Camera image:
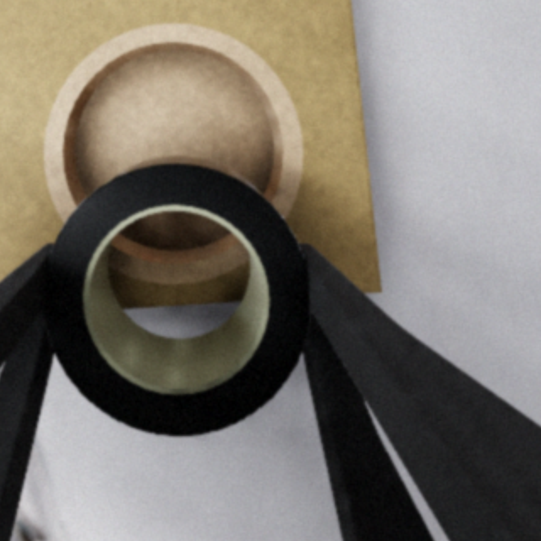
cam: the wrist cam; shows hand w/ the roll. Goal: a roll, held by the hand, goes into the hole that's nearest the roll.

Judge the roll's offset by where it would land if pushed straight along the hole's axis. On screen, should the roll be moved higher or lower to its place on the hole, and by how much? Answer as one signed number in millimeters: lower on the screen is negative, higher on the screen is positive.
+29.5 mm
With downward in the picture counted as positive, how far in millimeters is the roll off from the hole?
+29.5 mm
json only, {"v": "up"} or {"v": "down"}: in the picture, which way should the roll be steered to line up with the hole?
{"v": "up"}
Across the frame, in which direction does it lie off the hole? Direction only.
right
